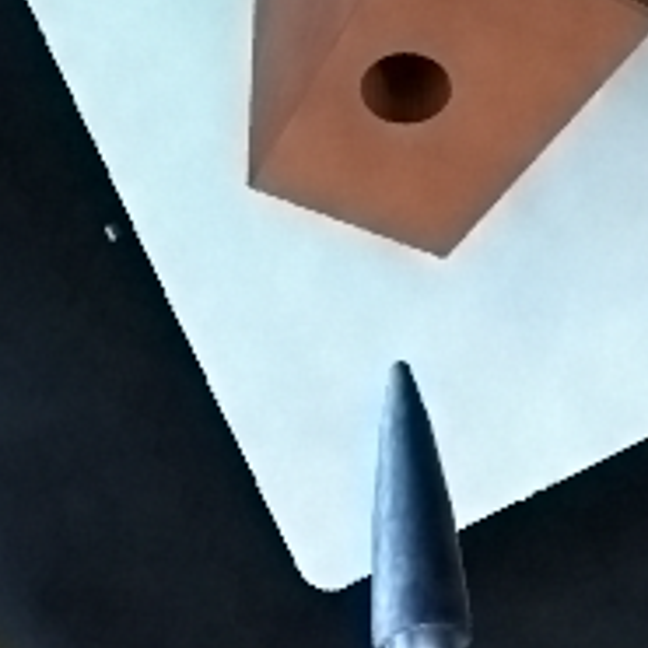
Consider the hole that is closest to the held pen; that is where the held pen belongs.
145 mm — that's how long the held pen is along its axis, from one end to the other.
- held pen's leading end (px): (399,366)
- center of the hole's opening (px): (405,89)
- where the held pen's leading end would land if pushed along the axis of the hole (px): (407,130)
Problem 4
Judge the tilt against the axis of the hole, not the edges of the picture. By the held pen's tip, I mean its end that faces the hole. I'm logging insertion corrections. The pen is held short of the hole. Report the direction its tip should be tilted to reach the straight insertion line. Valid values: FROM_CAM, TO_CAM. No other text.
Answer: TO_CAM
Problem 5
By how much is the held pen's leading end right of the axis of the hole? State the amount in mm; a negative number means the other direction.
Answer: 0
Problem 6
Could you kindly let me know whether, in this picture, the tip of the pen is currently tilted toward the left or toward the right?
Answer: The tip is tilted toward the left.
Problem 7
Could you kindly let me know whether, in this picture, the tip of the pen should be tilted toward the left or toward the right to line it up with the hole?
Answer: The tip should be tilted toward the right.
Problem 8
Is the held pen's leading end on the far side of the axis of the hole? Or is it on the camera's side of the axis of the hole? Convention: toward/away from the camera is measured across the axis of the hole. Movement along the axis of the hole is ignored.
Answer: far side
